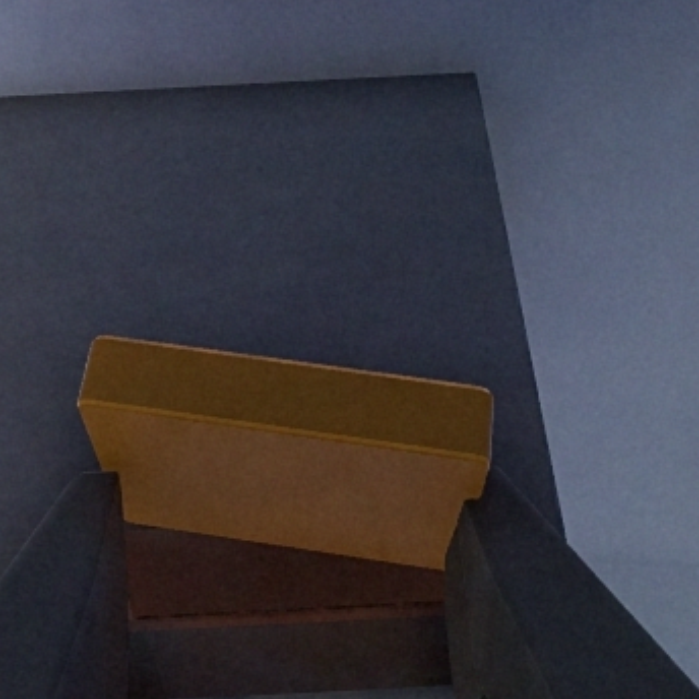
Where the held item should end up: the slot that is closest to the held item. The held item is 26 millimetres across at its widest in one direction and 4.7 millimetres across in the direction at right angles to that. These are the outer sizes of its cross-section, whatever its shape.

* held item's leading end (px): [292, 515]
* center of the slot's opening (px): [295, 565]
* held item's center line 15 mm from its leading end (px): [288, 452]
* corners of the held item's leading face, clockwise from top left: [133, 460], [464, 509], [459, 573], [120, 522]
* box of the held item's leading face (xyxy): [120, 460, 464, 573]
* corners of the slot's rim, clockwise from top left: [114, 531], [472, 512], [485, 601], [110, 621]
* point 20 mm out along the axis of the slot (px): [287, 431]
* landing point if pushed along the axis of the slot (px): [293, 535]
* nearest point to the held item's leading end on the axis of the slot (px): [294, 546]
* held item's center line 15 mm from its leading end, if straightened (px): [286, 413]
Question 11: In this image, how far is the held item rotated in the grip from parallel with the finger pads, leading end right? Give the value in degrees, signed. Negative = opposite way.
1.5
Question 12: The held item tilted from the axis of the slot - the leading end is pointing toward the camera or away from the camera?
away
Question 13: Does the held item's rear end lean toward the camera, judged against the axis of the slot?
yes
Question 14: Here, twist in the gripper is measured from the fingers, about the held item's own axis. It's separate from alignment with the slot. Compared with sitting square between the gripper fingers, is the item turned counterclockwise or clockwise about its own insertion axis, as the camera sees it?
Clockwise
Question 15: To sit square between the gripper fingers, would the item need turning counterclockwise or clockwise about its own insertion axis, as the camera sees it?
Counterclockwise
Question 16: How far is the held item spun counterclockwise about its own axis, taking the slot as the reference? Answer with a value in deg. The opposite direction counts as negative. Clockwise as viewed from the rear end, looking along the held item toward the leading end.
-11.0
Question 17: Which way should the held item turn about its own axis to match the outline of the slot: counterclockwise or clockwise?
counterclockwise
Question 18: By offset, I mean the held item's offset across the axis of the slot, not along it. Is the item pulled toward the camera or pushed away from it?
pushed
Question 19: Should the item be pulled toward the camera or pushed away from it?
pulled
